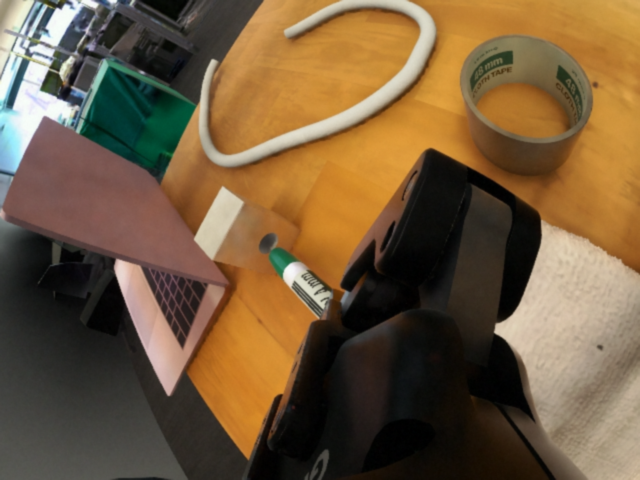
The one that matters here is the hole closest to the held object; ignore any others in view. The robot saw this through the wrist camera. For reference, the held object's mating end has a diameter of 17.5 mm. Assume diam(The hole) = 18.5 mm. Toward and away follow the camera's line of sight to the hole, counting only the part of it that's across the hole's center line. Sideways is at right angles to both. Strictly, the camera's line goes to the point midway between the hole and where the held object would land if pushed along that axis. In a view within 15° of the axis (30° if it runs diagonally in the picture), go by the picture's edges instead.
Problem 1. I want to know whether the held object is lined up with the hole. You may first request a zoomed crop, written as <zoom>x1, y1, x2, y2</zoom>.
<zoom>210, 200, 340, 330</zoom>
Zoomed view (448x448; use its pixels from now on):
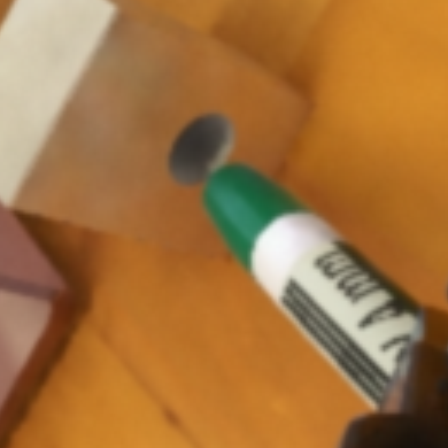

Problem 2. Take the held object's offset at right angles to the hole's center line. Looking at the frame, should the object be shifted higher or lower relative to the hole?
Higher

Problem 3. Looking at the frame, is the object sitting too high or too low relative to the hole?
Too low

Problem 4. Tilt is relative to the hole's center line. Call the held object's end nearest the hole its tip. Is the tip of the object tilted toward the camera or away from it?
away

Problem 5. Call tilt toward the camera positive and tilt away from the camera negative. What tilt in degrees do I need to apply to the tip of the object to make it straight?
+21°

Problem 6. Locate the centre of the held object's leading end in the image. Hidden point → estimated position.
(229, 189)

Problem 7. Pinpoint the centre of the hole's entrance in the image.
(202, 149)

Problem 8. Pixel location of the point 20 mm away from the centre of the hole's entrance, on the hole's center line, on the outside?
(257, 194)

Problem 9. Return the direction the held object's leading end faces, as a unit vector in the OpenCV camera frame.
[-0.47, -0.33, 0.82]

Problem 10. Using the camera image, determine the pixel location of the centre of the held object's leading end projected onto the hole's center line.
(234, 176)

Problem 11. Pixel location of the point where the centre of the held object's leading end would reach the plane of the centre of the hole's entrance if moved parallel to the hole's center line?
(197, 163)
